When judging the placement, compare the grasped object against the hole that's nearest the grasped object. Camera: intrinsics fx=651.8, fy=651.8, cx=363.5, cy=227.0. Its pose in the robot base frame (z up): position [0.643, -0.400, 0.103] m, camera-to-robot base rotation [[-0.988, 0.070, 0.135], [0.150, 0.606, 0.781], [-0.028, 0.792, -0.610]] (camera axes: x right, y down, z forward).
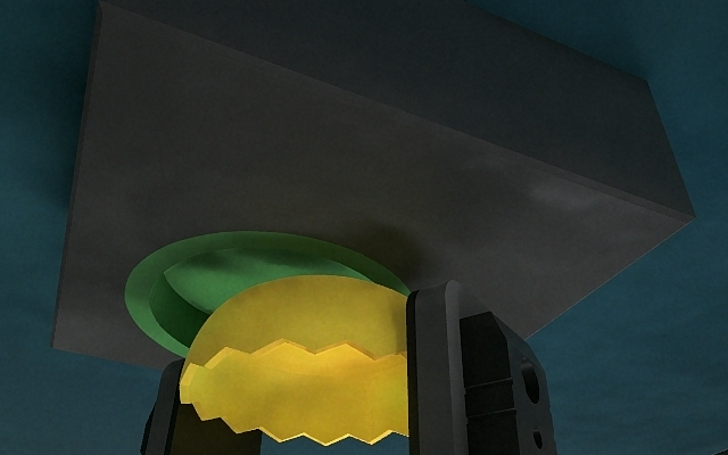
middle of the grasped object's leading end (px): (326, 314)
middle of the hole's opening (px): (274, 318)
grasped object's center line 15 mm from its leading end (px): (321, 392)
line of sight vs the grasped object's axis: 64 deg
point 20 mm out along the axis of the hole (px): (262, 409)
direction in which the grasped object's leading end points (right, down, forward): [0.02, -0.83, 0.56]
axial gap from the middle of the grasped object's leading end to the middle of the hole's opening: 7.4 mm
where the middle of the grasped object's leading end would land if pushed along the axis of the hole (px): (328, 280)
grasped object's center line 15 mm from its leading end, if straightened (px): (320, 390)
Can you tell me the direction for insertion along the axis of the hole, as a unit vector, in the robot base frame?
[0.00, 0.00, -1.00]
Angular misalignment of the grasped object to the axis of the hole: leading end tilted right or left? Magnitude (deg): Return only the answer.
left, 1 deg
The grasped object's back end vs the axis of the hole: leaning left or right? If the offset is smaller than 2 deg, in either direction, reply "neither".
neither
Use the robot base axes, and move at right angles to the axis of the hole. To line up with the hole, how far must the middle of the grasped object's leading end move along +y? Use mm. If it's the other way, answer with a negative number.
13.4
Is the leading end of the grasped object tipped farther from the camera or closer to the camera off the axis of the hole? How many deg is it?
closer, 4 deg
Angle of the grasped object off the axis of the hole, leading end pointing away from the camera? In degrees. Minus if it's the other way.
-4
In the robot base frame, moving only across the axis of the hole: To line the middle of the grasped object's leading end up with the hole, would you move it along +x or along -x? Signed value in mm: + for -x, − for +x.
-14.4
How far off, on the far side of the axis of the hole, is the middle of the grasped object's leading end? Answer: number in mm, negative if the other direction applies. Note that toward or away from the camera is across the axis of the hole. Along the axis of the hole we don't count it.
-16.9
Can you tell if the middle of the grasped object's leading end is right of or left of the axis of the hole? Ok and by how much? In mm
right, 10.1 mm
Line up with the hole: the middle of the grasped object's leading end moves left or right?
left
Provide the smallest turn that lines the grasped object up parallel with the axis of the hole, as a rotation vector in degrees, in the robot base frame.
[4, 0, 0]
